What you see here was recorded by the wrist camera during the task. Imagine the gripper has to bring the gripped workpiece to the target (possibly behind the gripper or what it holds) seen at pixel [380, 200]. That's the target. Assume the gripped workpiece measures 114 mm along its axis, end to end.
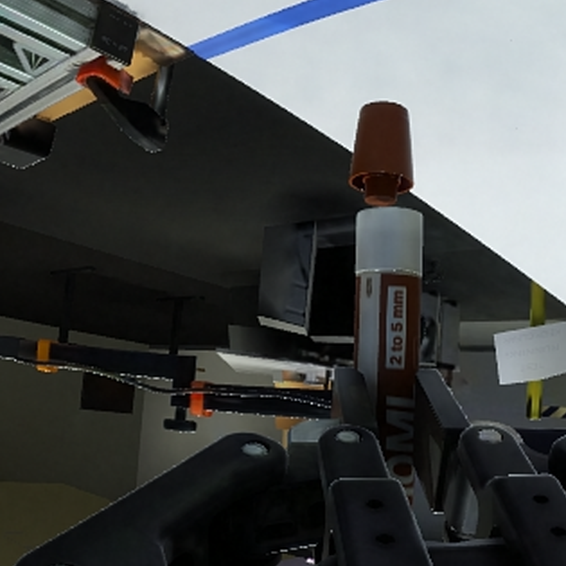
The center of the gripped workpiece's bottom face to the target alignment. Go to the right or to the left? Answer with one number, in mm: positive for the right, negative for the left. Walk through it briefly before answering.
Leading end at x=389, y=214, target at x=380, y=200
Gap along the axis ≈ 5.9 mm
Pushed straight on, it lands at x=390, y=194
Its miss has a component of 9.6 px to the right
Scale that way ≈ 3.6 px/mm
Offset = 9.6 / 3.6 = 2.7 mm
So: -2.7

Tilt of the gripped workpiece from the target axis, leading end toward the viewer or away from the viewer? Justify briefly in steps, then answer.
If it were straight, the gripped workpiece would be seen about 72° from end-on
It's seen about 76° from end-on
Its rear end leans 76 - 72 = 4° away from the viewer, so its leading end points toward the viewer
So: Toward

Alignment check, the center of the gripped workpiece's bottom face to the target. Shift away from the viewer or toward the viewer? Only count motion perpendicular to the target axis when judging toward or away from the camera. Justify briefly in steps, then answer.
Leading end at x=389, y=214, target at x=380, y=200
Gap along the axis ≈ 5.9 mm
Pushed straight on, it lands at x=390, y=194
Its miss has a component of 7.0 px toward the viewer
Scale that way ≈ 1.19 px/mm
Offset = 7.0 / 1.19 = 5.9 mm
So: Away
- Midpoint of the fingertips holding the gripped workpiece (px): x=382, y=403
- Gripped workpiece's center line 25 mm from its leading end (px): x=388, y=306
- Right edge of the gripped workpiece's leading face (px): x=422, y=215
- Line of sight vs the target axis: 71°
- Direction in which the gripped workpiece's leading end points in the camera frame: [0.04, -0.99, 0.13]
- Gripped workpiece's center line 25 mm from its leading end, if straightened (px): x=385, y=305
